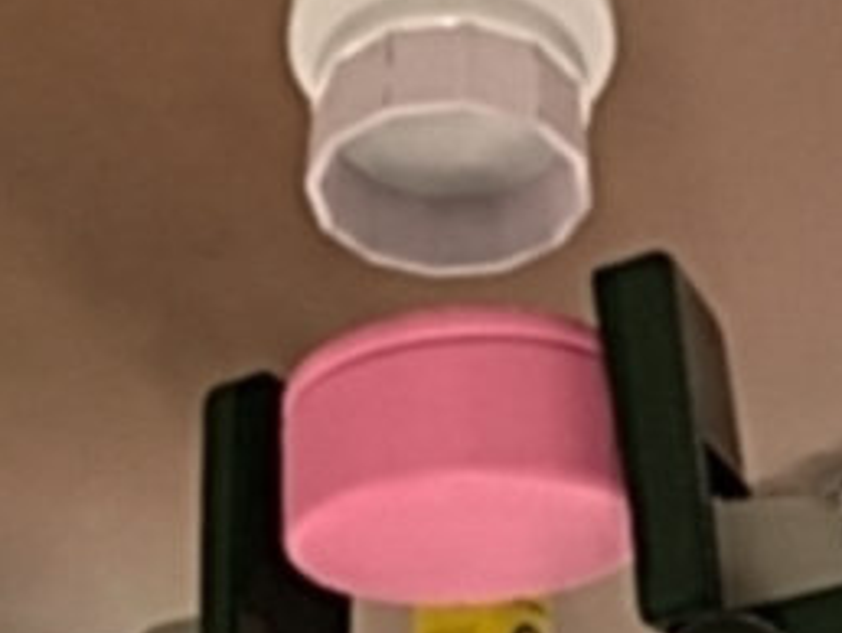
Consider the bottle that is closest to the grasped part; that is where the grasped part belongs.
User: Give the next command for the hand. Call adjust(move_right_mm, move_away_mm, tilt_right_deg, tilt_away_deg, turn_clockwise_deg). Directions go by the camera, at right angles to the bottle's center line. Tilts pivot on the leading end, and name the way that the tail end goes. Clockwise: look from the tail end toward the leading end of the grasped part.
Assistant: adjust(-1.9, -6.9, -4, -1, 0)

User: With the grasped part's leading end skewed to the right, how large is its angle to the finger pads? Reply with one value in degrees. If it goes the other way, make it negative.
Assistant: 0.0
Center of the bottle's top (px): (449,195)
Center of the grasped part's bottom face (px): (462,394)
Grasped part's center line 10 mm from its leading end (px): (468,475)
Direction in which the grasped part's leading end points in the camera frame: [-0.04, -0.70, 0.71]
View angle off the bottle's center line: 52.3°
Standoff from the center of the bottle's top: 0.023 m
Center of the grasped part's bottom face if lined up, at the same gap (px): (445,363)
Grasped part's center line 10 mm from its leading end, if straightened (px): (461,474)
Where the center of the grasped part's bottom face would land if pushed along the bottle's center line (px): (464,229)
